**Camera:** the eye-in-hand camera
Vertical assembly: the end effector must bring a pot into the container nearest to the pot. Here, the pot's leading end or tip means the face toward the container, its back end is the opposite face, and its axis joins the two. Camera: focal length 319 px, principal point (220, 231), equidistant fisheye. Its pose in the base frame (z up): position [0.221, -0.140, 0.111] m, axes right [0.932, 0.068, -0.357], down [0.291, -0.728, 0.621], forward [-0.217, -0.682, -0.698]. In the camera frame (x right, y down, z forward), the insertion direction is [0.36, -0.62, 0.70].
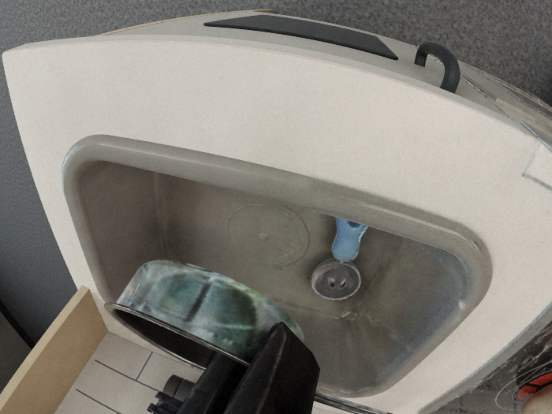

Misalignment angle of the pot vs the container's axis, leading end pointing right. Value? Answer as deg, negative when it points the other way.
+1

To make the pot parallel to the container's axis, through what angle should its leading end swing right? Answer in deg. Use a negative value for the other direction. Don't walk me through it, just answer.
-1

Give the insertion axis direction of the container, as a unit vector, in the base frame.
[0.00, 0.00, -1.00]

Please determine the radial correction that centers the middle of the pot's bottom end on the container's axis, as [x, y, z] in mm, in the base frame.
[8.0, -24.7, 0.0]

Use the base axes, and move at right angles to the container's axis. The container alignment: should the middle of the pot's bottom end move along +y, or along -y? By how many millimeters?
24.7 mm -y

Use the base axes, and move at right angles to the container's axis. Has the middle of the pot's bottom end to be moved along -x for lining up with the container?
No

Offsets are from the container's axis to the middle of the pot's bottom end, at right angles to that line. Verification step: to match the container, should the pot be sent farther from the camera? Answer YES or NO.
YES

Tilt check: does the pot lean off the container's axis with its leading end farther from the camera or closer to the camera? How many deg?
16° closer

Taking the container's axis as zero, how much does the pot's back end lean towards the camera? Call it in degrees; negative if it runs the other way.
-16

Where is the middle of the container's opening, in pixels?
(242, 308)

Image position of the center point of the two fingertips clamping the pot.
(281, 338)

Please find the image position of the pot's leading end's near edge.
(230, 275)

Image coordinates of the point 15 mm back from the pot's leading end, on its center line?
(208, 333)

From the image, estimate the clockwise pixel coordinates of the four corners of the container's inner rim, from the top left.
(60, 149), (495, 266), (362, 400), (114, 316)

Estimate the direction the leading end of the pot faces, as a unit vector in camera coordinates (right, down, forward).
[0.41, -0.78, 0.48]

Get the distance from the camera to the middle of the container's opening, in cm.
19.1 cm

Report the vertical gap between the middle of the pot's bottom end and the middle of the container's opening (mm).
19.7

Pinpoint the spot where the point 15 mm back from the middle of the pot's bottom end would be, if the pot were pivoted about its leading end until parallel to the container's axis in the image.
(210, 330)

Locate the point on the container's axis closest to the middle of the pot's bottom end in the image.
(231, 335)

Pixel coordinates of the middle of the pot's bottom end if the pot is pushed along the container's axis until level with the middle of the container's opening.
(234, 278)
